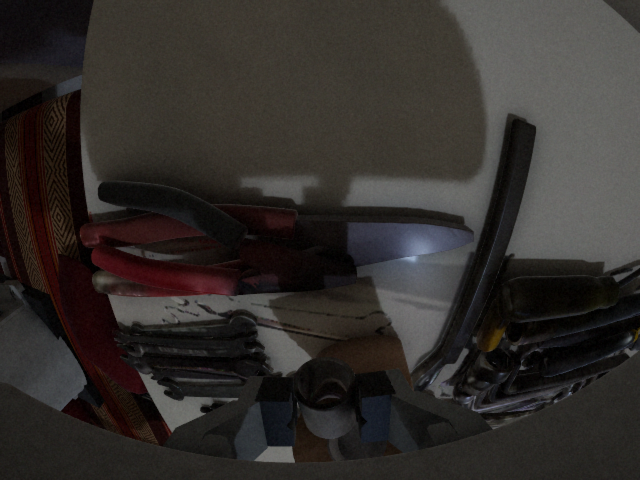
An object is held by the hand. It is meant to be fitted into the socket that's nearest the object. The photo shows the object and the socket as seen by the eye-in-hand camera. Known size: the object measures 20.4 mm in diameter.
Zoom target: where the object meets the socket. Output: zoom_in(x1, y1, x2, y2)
zoom_in(260, 310, 430, 480)
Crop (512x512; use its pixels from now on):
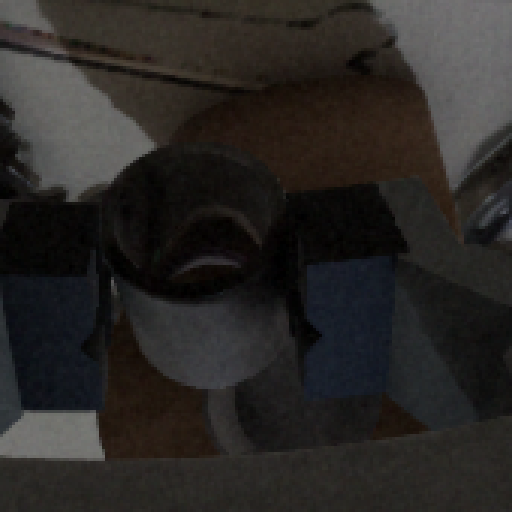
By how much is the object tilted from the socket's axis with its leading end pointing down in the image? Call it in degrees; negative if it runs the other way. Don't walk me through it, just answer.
+22
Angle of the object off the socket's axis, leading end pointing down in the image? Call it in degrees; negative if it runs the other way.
+22
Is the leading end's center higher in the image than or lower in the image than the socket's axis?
Higher
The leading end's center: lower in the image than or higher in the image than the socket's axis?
Higher
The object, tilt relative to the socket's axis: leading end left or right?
Left
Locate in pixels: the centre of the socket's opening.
[290, 400]
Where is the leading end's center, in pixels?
[212, 318]
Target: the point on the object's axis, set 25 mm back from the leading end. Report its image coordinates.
[193, 221]
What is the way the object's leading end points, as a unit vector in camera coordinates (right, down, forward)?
[0.11, 0.88, 0.47]
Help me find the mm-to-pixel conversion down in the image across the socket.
6.6
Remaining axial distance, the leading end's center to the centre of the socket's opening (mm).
Hard to tell from nearly end-on: roughly 8 to 22 mm. A look from the side would settle it.
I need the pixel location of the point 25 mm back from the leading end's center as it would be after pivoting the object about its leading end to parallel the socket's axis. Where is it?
[148, 304]
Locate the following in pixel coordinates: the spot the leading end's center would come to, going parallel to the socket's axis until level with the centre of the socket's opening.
[240, 324]
